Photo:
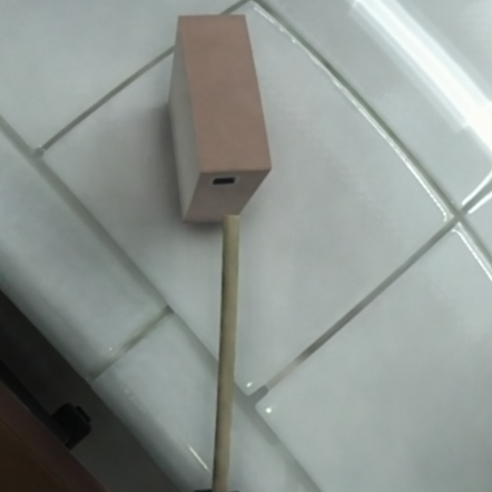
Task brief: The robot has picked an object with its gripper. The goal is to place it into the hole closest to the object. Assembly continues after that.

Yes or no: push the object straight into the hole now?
No. Tilt the object's rear end 8 deg right and 15 deg toward the camera, pivoting on its leading end. Roll it 5 deg clockwise, as seen from its rear end. Then guide it straight in.

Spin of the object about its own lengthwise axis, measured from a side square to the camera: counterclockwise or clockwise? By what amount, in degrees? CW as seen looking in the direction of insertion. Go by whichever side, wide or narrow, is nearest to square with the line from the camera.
Unclear from this view: probably between 34 deg clockwise and 2 deg clockwise. I'd look again from closer, or from another side.

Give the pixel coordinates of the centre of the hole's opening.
(224, 181)

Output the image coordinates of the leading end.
(231, 215)

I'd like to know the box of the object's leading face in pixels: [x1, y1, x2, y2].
[223, 215, 239, 216]

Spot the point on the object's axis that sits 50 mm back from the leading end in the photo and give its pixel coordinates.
(224, 404)

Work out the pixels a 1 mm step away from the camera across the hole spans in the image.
1.1

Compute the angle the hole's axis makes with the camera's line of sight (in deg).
73 deg

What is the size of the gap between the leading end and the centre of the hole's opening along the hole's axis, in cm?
0.9 cm

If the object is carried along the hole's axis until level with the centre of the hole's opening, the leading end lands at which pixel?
(226, 181)

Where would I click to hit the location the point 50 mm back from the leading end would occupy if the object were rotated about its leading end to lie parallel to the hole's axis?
(250, 415)
